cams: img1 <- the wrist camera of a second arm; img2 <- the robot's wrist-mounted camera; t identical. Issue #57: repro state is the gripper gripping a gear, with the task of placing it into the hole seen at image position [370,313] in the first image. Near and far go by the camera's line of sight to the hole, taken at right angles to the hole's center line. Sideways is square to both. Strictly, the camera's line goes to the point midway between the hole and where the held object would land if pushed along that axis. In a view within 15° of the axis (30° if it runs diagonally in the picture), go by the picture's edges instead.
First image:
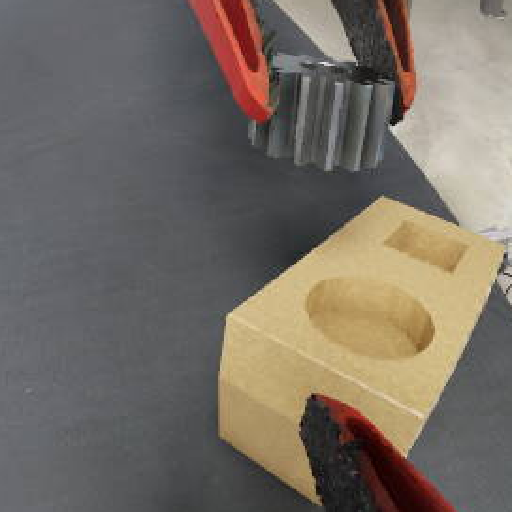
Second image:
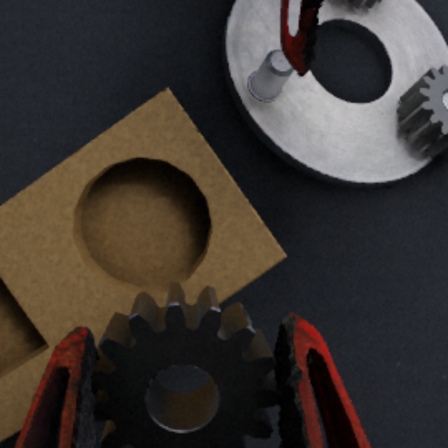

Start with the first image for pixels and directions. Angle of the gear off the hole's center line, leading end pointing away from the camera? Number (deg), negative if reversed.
0.9
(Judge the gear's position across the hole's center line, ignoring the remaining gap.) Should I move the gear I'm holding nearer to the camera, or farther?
I should move it nearer.
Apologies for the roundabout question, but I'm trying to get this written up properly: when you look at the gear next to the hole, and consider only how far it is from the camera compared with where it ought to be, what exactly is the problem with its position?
It's too far from the camera
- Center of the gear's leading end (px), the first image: (315, 145)
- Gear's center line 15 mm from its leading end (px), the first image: (321, 99)
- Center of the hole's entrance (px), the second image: (141, 227)
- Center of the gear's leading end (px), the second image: (182, 364)
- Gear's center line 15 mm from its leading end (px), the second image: (182, 384)
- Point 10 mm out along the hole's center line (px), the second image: (139, 230)
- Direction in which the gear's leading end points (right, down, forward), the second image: [0.02, 0.07, 1.00]
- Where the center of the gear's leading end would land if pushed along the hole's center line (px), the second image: (183, 321)
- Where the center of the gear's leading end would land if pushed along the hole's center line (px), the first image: (296, 267)
